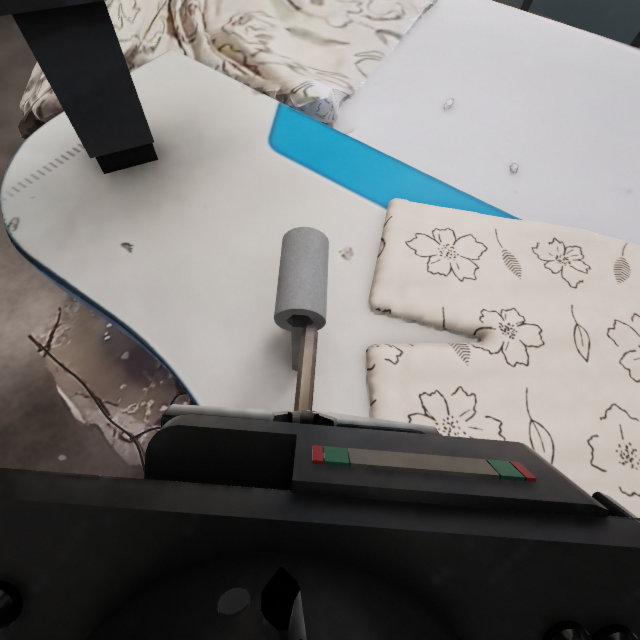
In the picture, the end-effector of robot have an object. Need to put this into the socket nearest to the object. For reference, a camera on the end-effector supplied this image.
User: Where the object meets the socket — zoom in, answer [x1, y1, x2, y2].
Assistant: [270, 290, 380, 400]
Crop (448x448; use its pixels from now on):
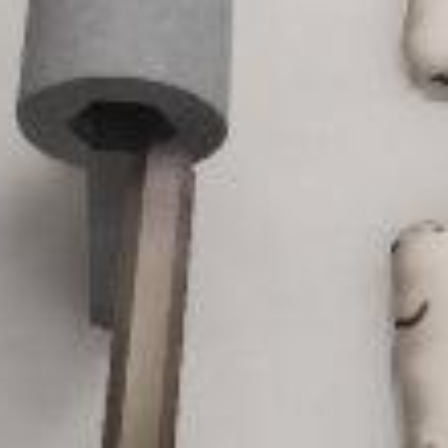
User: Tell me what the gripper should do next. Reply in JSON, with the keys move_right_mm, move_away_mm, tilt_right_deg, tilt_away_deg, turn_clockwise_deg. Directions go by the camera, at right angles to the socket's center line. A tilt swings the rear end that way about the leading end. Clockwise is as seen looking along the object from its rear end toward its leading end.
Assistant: {"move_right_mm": -4.4, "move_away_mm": -2.3, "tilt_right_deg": 2, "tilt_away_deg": 1, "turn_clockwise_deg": 0}
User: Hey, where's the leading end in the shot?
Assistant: [164, 153]
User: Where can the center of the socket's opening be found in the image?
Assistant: [122, 128]
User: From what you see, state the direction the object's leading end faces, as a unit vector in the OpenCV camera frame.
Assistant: [0.07, -0.87, 0.49]
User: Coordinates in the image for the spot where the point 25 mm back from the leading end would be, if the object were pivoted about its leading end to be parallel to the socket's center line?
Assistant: [150, 389]
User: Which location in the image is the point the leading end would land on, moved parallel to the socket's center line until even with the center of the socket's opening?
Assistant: [165, 141]
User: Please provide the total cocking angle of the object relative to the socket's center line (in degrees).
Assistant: 2 degrees
